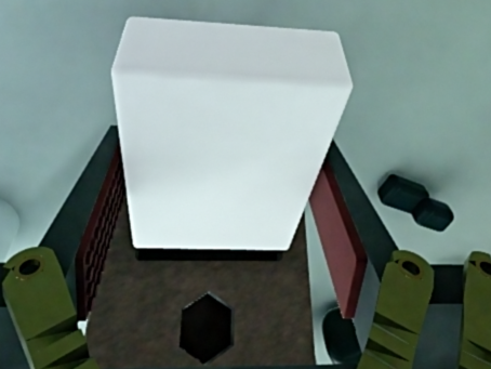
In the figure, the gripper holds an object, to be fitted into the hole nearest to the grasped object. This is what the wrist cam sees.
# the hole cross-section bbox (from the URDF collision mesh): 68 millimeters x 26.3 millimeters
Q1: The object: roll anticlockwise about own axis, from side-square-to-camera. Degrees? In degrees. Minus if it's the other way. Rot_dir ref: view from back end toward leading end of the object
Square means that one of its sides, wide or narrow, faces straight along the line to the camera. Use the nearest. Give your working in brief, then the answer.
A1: Across its leading end, its midline runs from (138, 220) to (286, 223)
Square to the camera, that would run from (139, 213) to (286, 230)
So it's rolled about 5° anticlockwise
=> 5
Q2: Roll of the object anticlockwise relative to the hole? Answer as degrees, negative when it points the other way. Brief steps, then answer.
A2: Across its leading end, its midline runs from (138, 220) to (286, 223)
Matched to the hole, that would run from (137, 221) to (286, 222)
So it's rolled about 1° clockwise
=> -1
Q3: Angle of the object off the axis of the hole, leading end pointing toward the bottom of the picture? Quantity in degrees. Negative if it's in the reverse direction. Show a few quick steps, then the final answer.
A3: Leading end at (213, 222)
50 mm back along its center line: (221, 157)
If it were straight, that would be at (222, 193)
The difference has a component of 36.8 px toward the top of the picture
At about 2.8 px/mm, that's 36.8 / 2.8 = 13.1 mm
Its back end leans asin(13.1 / 50) = 15° that way, so its leading end points toward the bottom of the picture
=> 15
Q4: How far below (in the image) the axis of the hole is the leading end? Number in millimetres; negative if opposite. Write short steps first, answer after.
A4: Leading end at (213, 222), hole at (211, 229)
Gap along the axis ≈ 15.6 mm
Pushed straight in, it lands at (211, 228)
Its miss has a component of 1.0 px toward the top of the picture
Scale that way ≈ 2.28 px/mm
Offset = 1.0 / 2.28 = 0.4 mm
=> -0.4
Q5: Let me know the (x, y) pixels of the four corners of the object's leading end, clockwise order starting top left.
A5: (142, 194), (283, 198), (288, 251), (133, 249)
